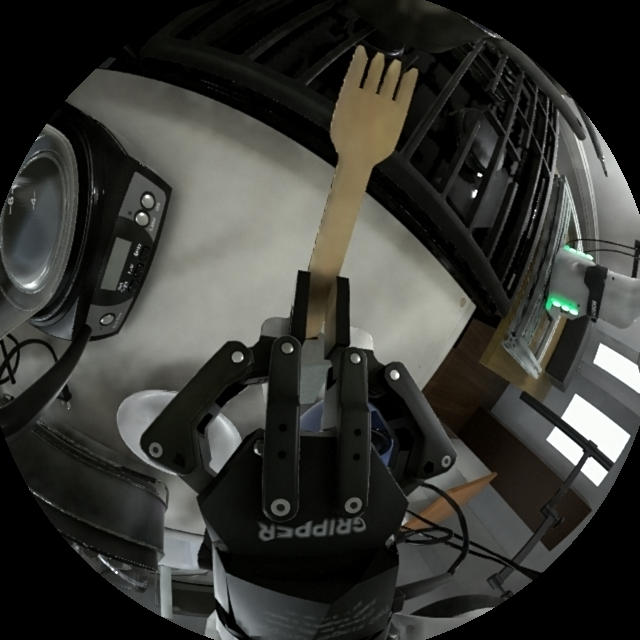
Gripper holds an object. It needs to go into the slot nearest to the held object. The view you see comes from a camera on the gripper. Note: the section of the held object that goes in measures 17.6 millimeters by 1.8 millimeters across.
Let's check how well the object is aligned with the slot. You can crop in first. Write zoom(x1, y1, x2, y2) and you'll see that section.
zoom(250, 240, 360, 350)
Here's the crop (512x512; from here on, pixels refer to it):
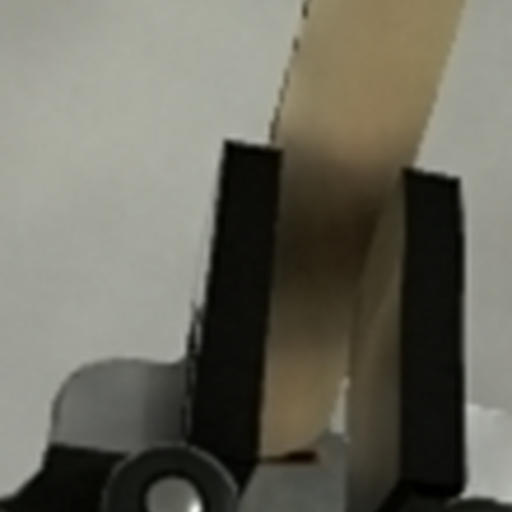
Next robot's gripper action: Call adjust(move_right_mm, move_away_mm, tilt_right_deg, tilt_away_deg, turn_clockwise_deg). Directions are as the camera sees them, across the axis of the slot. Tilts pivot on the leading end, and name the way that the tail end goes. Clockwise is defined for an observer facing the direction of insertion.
adjust(0.0, -0.2, 1, 1, -3)
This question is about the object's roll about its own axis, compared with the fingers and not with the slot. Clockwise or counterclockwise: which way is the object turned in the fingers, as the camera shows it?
counterclockwise
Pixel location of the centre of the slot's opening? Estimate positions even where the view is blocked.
(257, 457)
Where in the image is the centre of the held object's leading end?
(258, 453)
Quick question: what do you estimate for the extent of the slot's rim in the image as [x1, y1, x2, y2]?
[193, 449, 320, 464]
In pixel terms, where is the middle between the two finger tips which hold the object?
(325, 220)
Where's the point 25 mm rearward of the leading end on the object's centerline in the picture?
(294, 326)
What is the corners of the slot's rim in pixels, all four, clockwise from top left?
(193, 449), (317, 450), (320, 464), (195, 464)
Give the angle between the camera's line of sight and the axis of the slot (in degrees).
43
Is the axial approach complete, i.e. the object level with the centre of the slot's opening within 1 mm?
Yes
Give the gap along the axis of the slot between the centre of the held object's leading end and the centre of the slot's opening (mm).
0.7
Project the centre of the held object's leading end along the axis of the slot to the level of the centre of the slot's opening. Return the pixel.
(257, 456)
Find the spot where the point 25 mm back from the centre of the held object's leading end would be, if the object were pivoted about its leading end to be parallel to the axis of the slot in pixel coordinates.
(297, 324)
